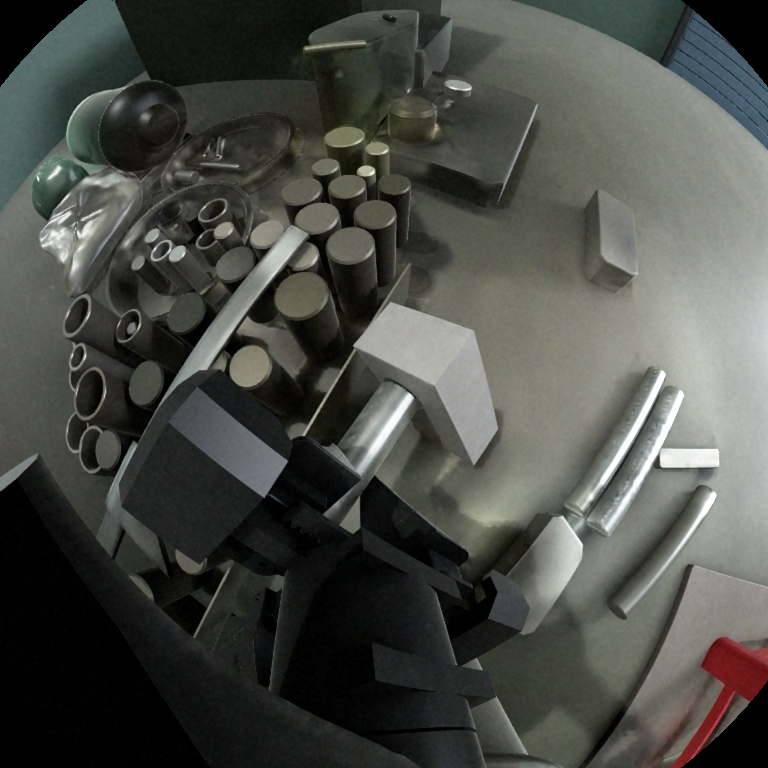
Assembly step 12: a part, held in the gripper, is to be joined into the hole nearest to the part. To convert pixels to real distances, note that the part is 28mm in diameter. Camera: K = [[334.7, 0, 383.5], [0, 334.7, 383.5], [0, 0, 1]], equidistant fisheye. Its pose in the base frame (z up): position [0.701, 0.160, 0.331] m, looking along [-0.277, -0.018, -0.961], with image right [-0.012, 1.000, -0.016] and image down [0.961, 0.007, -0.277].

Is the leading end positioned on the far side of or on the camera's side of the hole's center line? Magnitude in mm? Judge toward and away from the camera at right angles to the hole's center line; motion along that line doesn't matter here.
Unclear from this view: somewhere between 14.0 mm to the camera's side and 2.0 mm to the camera's side. I'd look again from closer, or from another side.

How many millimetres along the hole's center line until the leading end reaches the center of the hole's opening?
2.4 mm

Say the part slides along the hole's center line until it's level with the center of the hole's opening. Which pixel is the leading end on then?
[402, 391]

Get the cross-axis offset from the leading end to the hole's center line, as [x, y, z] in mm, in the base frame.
[0.2, 0.2, -3.5]

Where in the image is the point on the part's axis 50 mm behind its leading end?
[356, 459]

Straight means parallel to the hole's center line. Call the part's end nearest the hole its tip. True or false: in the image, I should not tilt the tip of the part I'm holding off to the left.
True

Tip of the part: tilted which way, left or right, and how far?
3° to the left

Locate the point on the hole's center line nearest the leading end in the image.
[400, 396]

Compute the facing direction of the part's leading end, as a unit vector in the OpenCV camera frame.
[0.54, -0.76, 0.35]

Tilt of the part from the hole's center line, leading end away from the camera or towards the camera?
Away

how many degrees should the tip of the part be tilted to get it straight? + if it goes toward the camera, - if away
+8°

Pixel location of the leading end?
[400, 394]

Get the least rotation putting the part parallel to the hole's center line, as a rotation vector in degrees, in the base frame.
[5, 6, -4]

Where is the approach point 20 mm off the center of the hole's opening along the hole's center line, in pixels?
[384, 417]

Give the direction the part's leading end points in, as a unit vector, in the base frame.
[-0.84, 0.53, -0.14]

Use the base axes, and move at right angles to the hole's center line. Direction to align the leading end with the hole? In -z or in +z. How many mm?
Can't tell exactly from this view: somewhere between 10.0 mm -z and 2.0 mm +z. I'd look again from closer, or from another side.

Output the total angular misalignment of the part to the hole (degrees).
9°
